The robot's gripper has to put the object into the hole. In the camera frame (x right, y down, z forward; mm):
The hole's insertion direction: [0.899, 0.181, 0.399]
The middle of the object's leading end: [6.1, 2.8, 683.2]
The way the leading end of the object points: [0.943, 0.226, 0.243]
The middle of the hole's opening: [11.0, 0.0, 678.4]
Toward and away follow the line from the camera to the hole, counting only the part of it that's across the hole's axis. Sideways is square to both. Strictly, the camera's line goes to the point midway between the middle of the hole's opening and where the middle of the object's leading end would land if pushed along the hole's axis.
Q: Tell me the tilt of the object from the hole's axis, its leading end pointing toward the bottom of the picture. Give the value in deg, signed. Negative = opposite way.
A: 2.0
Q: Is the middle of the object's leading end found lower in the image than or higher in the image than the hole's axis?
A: Lower
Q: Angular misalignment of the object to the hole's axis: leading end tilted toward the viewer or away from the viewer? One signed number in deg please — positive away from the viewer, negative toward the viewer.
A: -9.5
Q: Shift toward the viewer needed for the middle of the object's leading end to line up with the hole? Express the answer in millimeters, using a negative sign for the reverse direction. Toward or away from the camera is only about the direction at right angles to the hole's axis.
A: 6.1
